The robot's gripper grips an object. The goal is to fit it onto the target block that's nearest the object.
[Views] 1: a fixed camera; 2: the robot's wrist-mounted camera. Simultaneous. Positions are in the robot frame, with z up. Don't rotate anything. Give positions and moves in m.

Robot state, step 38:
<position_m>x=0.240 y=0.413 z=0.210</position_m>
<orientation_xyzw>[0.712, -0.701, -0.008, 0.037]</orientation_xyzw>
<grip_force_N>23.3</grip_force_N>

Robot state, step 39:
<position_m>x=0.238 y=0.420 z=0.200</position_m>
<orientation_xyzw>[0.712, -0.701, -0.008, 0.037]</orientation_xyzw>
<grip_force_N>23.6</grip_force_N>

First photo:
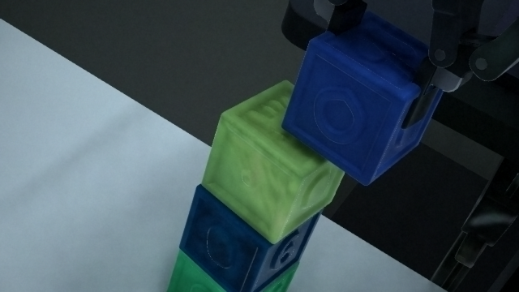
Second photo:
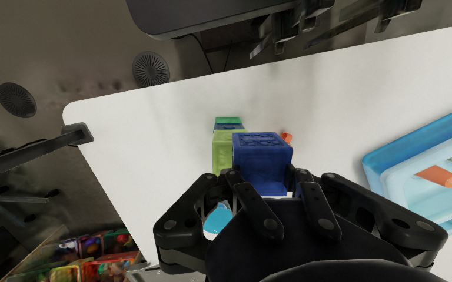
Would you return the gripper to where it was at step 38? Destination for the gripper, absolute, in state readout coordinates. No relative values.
x=0.240 y=0.413 z=0.210
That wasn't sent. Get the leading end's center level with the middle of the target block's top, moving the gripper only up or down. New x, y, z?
x=0.238 y=0.420 z=0.197
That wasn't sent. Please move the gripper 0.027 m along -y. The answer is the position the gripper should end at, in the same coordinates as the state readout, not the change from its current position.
x=0.238 y=0.393 z=0.200
